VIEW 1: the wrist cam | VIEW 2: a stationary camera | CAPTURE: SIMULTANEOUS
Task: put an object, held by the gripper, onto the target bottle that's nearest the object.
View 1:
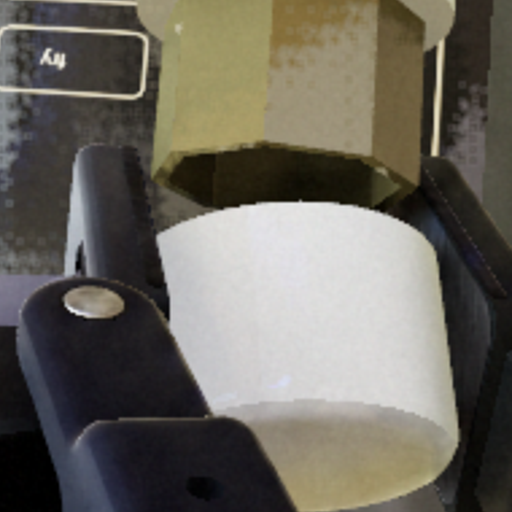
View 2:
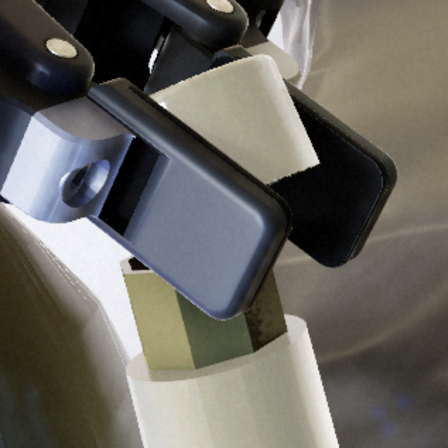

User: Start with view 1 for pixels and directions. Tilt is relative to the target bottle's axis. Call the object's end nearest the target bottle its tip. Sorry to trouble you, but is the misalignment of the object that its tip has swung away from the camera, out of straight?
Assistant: Yes
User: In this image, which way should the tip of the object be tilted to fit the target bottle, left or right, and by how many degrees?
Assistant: Right, 8 degrees
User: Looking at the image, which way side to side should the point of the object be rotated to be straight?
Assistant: Right
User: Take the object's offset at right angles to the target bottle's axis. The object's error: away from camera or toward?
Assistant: Away from the camera.
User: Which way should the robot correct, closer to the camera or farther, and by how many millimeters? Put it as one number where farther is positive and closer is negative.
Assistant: -9.4 mm
